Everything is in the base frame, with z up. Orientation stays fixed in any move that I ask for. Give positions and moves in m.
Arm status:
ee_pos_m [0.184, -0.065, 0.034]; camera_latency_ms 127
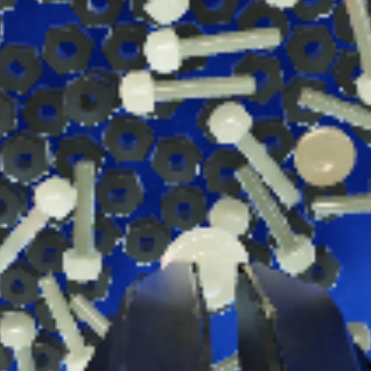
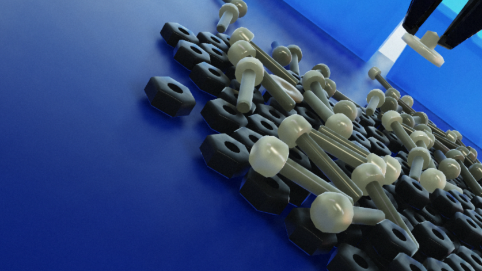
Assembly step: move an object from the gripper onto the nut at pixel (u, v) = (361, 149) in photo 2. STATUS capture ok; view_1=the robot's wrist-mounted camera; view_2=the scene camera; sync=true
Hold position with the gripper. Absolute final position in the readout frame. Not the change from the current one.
[0.184, -0.065, 0.034]

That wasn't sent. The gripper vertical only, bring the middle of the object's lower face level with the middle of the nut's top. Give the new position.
[0.184, -0.065, 0.008]
